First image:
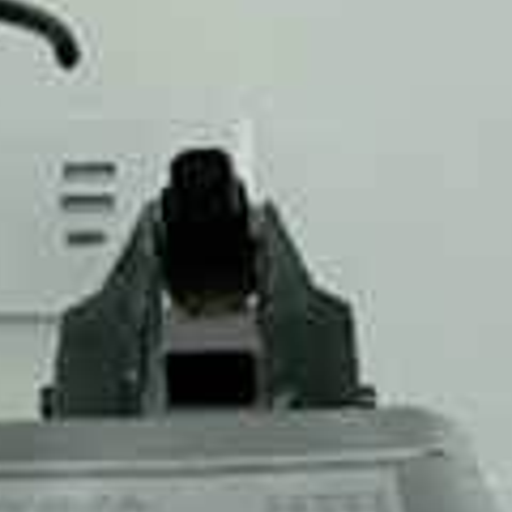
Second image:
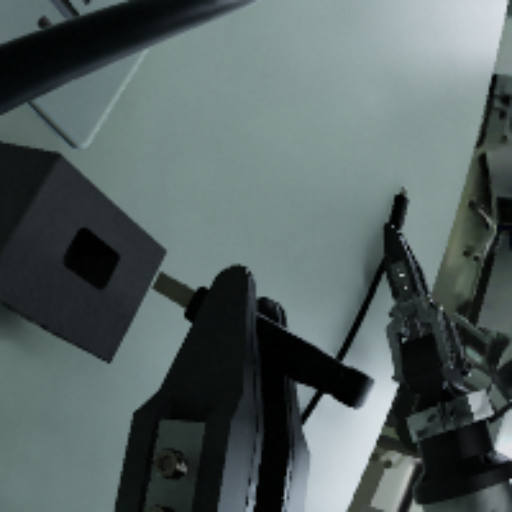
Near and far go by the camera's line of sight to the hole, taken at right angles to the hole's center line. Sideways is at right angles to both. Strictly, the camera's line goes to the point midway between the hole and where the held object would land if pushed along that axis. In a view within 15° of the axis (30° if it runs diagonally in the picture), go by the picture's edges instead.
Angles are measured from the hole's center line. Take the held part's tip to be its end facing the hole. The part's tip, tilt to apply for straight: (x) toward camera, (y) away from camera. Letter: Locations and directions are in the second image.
x
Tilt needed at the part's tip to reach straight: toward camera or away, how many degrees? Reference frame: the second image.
Toward, 2°
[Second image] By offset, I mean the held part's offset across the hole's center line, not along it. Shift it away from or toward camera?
Toward
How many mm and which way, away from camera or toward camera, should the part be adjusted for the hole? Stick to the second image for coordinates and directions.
2 mm toward the camera.
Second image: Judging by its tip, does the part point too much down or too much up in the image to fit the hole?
up
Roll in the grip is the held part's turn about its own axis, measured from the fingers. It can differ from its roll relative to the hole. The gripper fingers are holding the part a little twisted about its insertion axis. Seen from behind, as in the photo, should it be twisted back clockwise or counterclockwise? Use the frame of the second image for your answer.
Clockwise
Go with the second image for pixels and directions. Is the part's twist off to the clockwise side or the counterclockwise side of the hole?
counterclockwise
